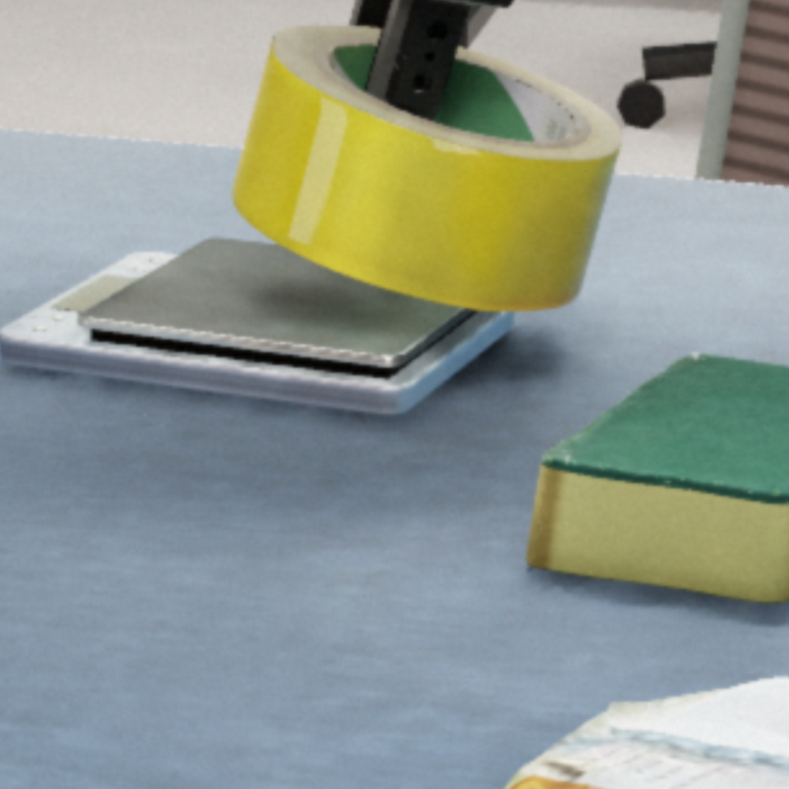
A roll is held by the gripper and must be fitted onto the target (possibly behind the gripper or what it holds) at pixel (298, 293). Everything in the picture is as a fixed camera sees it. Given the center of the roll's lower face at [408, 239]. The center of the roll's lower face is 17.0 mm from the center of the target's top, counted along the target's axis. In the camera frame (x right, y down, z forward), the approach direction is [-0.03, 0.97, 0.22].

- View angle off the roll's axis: 73 deg
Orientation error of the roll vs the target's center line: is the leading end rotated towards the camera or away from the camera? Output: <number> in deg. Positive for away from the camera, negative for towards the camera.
3
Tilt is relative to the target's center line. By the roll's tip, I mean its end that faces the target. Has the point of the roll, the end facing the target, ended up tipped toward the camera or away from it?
Away from it
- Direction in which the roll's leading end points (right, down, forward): [-0.27, 0.93, 0.26]
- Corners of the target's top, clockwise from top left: [70, 316], [207, 234], [514, 271], [398, 358]
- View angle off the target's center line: 74 deg
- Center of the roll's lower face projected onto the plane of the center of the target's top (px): [406, 296]
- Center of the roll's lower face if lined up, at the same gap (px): [299, 236]
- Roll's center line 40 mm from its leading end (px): [445, 110]
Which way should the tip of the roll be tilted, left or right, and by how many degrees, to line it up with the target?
Right, 14 degrees
